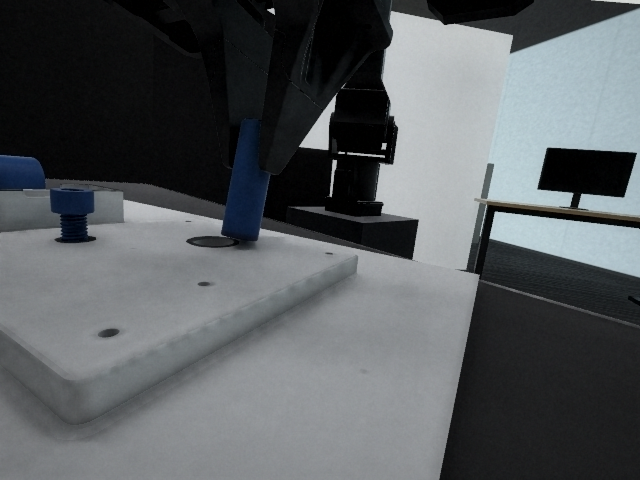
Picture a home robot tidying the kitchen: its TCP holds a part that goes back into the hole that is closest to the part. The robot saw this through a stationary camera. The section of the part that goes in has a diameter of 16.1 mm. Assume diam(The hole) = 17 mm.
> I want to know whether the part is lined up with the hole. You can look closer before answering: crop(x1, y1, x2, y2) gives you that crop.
crop(160, 50, 380, 270)
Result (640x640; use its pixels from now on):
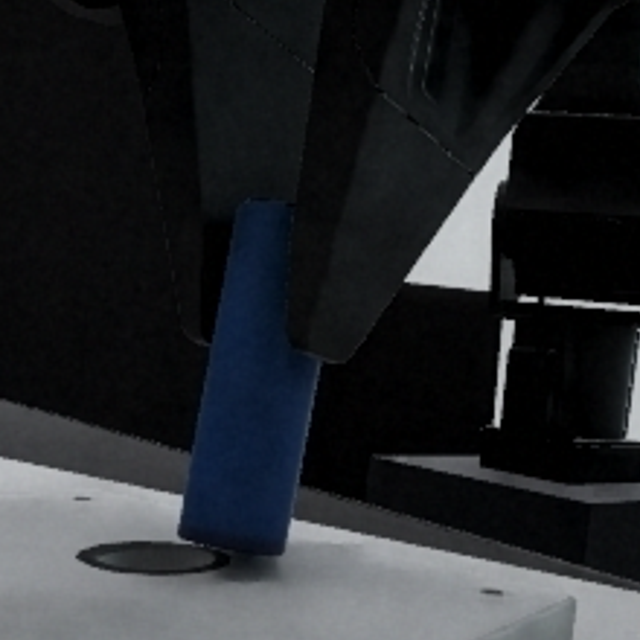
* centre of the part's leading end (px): (231,547)
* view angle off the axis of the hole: 77°
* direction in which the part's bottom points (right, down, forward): [-0.19, 0.98, 0.03]
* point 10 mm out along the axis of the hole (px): (158,490)
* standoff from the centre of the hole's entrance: 2.2 mm
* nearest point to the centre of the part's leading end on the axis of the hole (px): (156,542)
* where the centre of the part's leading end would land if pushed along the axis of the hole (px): (230,561)
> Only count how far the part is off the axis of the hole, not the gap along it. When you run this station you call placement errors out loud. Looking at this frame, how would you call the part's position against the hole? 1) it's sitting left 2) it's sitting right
2
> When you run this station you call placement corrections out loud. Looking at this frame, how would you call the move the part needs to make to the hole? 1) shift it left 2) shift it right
1
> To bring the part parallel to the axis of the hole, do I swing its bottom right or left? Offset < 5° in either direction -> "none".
right
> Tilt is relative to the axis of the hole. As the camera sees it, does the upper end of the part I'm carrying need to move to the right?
No
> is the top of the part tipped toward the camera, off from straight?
no
